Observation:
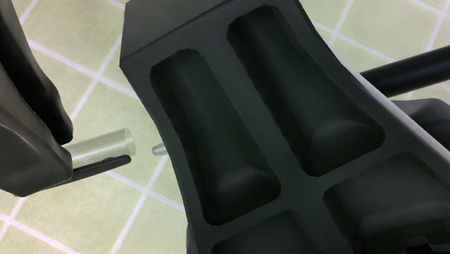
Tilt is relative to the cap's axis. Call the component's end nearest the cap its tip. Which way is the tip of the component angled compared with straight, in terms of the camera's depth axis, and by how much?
Away from the camera, 19°
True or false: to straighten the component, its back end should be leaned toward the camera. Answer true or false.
false
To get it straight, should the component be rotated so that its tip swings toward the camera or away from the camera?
Toward the camera
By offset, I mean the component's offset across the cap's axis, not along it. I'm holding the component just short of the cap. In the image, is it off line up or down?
down
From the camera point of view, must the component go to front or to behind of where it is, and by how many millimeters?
To behind, 3.1 mm
